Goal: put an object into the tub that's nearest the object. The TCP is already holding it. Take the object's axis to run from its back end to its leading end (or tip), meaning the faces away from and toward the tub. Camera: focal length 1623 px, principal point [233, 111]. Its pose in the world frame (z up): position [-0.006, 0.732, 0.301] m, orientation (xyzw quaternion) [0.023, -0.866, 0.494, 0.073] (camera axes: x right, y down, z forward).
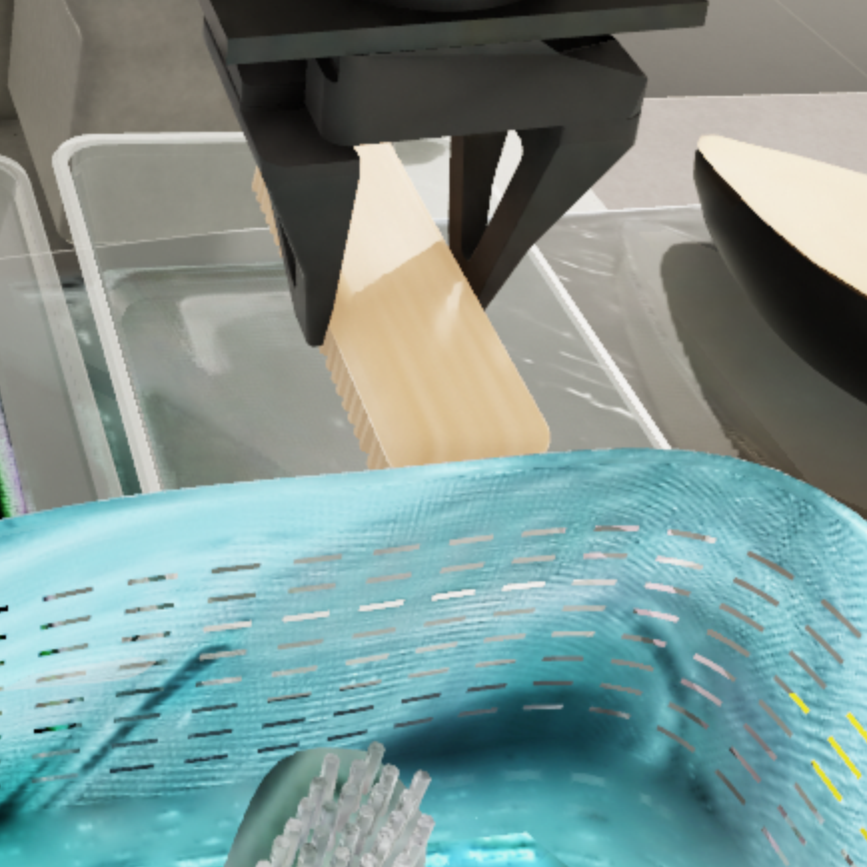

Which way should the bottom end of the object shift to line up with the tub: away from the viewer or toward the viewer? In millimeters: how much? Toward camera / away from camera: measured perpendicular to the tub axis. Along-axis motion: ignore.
5.2 mm away
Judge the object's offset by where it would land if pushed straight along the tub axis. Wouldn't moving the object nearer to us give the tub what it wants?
No
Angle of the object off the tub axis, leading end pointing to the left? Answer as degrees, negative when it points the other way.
1.3
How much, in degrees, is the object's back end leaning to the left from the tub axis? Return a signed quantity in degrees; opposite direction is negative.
-1.3
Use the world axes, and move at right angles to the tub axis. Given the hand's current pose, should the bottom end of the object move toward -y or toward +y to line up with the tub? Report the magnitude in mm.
6.2 mm -y
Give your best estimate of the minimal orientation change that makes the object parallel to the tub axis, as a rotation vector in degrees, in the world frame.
[0, 1, 0]
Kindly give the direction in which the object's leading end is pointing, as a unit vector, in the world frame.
[0.02, -0.01, -1.00]
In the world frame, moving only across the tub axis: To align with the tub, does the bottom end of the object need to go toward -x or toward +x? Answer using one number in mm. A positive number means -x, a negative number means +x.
-3.4
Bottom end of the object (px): [372, 332]
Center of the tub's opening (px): [354, 323]
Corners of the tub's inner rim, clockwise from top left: [58, 135], [456, 134], [744, 570], [196, 620]
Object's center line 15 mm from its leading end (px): [384, 285]
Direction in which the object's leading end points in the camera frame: [-0.17, 0.85, 0.51]
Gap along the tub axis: 2.6 mm
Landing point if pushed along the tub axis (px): [370, 339]
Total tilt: 1.3°
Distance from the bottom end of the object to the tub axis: 7.1 mm
